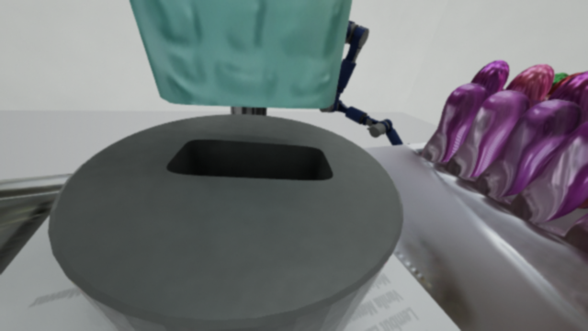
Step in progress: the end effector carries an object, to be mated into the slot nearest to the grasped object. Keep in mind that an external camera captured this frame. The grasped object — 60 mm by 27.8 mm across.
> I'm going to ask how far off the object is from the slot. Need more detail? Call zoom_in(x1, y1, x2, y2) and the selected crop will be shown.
zoom_in(50, 0, 380, 330)
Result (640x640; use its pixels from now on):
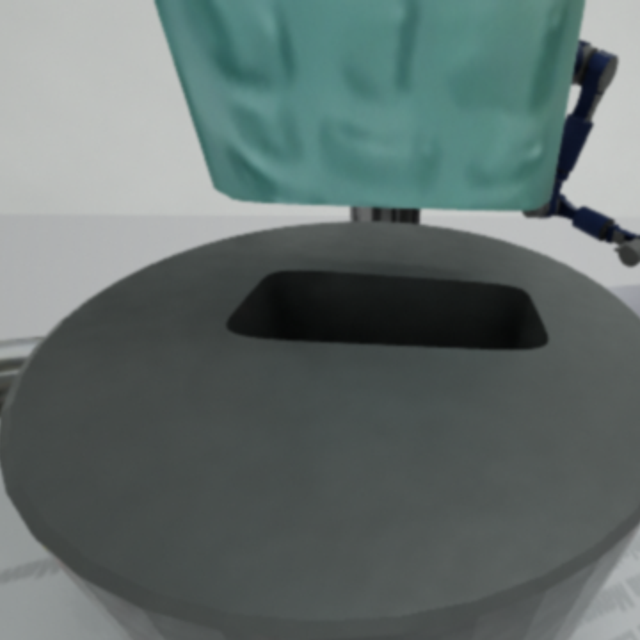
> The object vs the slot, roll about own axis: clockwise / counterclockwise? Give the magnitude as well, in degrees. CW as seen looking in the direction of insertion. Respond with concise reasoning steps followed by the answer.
Across its leading end, its midline runs from (240, 182) to (538, 193)
Matched to the slot, that would run from (239, 182) to (538, 193)
So it's rolled about 1° clockwise
=> 1° clockwise
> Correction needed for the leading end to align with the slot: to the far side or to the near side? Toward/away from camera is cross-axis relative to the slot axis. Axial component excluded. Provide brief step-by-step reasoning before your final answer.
Leading end at (395, 188), slot at (400, 305)
Gap along the axis ≈ 21.7 mm
Pushed straight in, it lands at (393, 284)
Its miss has a component of 21.1 px to the far side
Scale that way ≈ 2.15 px/mm
Offset = 21.1 / 2.15 = 9.8 mm
=> near side
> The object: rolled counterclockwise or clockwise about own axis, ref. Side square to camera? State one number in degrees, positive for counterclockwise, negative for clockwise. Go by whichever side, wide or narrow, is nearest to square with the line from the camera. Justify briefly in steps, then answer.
Across its leading end, its midline runs from (240, 182) to (538, 193)
Square to the camera, that would run from (234, 186) to (534, 189)
So it's rolled about 6° clockwise
=> -6
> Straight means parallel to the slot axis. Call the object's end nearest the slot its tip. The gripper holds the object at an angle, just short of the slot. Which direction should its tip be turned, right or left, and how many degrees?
Left, 4 degrees
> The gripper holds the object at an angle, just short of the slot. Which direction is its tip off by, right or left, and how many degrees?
Right, 4 degrees
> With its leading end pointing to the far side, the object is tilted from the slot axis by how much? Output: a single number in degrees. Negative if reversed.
2
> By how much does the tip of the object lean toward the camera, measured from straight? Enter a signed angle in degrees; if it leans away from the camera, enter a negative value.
-2°
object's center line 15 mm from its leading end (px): (390, 102)
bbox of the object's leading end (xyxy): [204, 165, 555, 215]
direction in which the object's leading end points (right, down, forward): [-0.06, 0.82, 0.56]
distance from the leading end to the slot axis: 9.9 mm
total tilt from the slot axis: 5°
